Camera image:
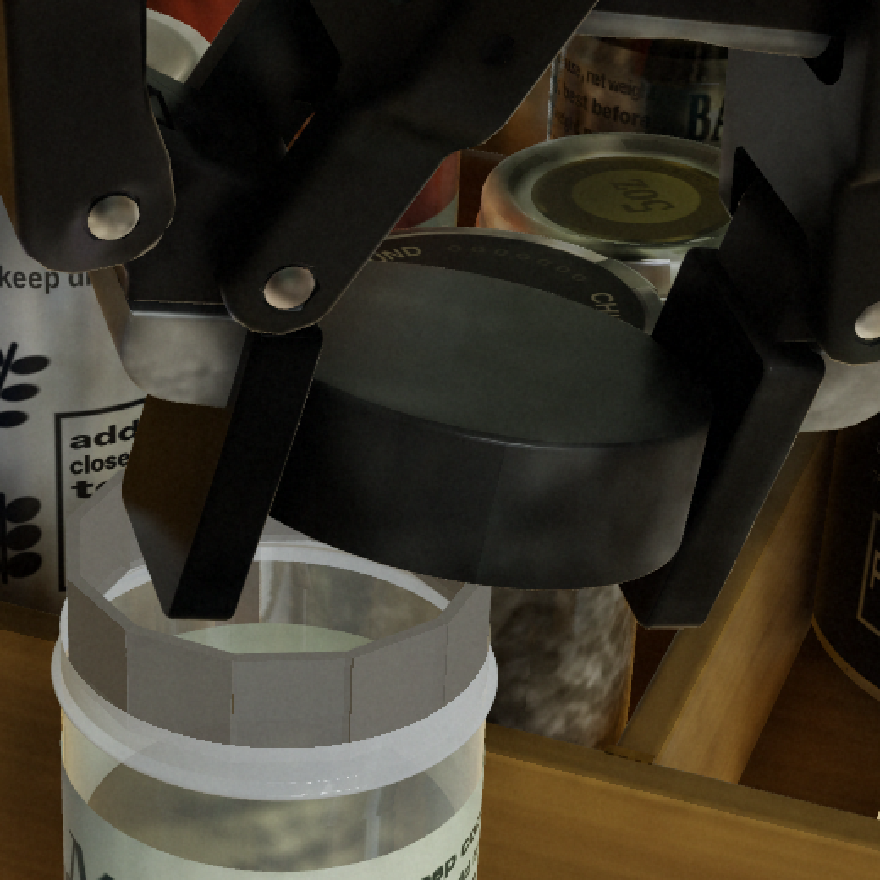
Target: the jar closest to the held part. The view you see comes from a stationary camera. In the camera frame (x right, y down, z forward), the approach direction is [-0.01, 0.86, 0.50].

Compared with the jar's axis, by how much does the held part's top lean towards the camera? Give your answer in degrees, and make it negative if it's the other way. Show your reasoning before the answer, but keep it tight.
Leading end at (442,481)
10 mm back along its center line: (462,393)
If it were straight, that would be at (446,397)
The difference has a component of 6.1 px away from the camera
At about 4.58 px/mm, that's 6.1 / 4.58 = 1.3 mm
Its top leans asin(1.3 / 10) = 7° that way, so its leading end points towards the camera
=> -7

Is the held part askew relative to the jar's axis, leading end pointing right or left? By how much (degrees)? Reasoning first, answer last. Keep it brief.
Leading end at (442,481)
10 mm back along its center line: (462,393)
If it were straight, that would be at (446,397)
The difference has a component of 15.5 px right
At about 9.7 px/mm, that's 15.5 / 9.7 = 1.6 mm
Its top leans asin(1.6 / 10) = 9° that way, so its leading end points left
=> left, 9°

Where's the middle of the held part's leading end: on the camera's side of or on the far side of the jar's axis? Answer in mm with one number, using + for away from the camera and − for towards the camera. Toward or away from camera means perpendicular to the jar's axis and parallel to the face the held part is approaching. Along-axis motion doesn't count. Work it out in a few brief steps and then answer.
Leading end at (442,481), jar at (276,543)
Gap along the axis ≈ 5.4 mm
Pushed straight on, it lands at (439,525)
Its miss has a component of 24.1 px away from the camera
Scale that way ≈ 4.9 px/mm
Offset = 24.1 / 4.9 = 4.9 mm
=> 4.9

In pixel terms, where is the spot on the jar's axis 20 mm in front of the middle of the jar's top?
(279,374)

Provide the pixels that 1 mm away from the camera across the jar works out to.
5.0

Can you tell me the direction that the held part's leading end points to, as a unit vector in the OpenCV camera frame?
[-0.17, 0.91, 0.38]
